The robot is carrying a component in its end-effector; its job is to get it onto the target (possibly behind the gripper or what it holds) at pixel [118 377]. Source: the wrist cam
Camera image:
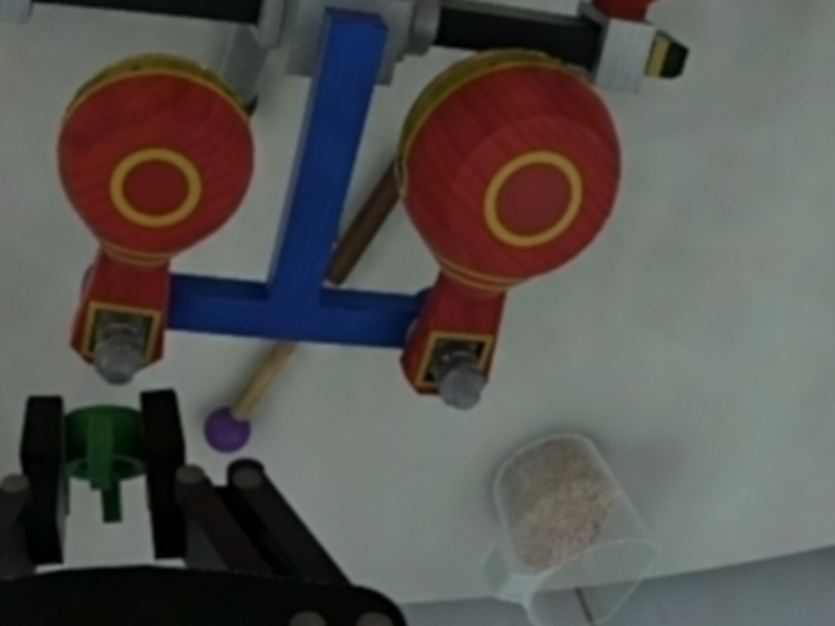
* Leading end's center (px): [104, 419]
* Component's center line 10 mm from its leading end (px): [105, 465]
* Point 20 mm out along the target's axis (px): [118, 442]
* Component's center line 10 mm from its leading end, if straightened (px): [104, 453]
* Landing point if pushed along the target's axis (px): [105, 377]
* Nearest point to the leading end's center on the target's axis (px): [118, 419]
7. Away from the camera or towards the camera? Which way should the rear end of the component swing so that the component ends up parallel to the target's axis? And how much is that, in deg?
26° towards
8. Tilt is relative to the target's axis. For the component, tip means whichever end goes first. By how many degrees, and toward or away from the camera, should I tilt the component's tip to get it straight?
26 degrees, away from the camera.
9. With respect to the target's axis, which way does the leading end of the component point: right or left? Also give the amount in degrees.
2° left
